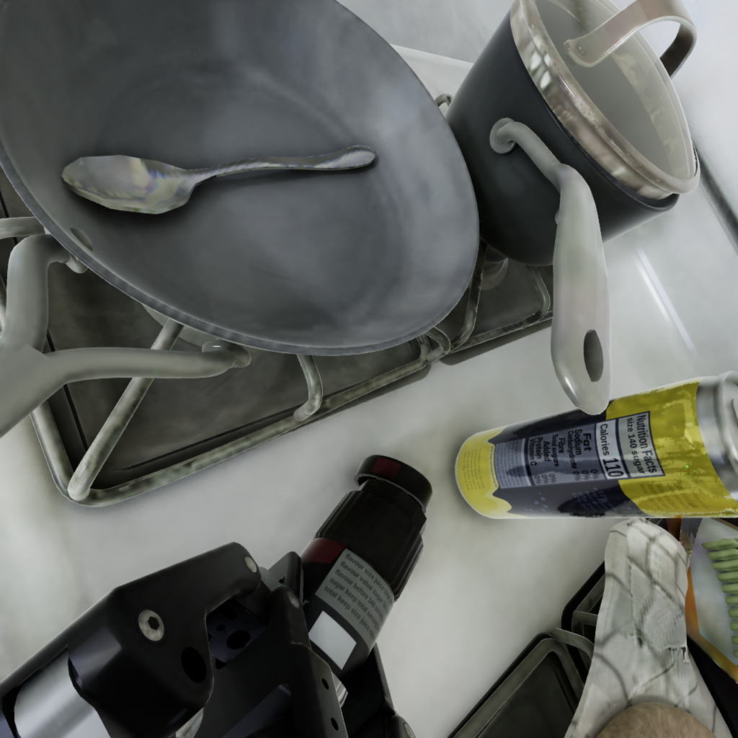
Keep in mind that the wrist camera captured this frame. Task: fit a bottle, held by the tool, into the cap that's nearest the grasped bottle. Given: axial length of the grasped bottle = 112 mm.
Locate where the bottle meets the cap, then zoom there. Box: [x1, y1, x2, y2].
[270, 410, 560, 700]
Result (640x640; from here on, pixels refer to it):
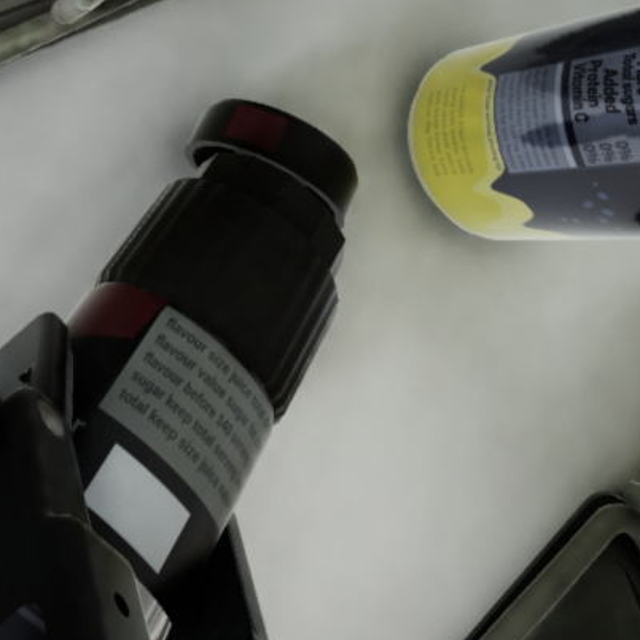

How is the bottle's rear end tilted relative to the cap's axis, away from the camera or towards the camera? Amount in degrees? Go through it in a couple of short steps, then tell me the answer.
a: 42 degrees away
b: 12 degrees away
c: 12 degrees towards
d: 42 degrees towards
If it were straight, the bottle would be seen about 74° from end-on
It's seen about 62° from end-on
Its rear end leans 74 - 62 = 12° towards the camera, so its leading end points away from the camera
=> c

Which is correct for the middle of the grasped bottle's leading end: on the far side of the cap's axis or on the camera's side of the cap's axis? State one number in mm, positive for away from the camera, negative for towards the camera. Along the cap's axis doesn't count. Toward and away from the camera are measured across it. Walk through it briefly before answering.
Leading end at (270, 212), cap at (262, 188)
Gap along the axis ≈ 9.9 mm
Pushed straight in, it lands at (288, 171)
Its miss has a component of 26.6 px towards the camera
Scale that way ≈ 1.38 px/mm
Offset = 26.6 / 1.38 = 19.3 mm
=> -19.3

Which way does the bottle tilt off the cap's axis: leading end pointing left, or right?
right

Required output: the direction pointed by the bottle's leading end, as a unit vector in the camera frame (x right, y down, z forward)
[0.52, -0.55, 0.65]

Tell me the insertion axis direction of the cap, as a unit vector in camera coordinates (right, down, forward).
[0.43, -0.74, 0.52]
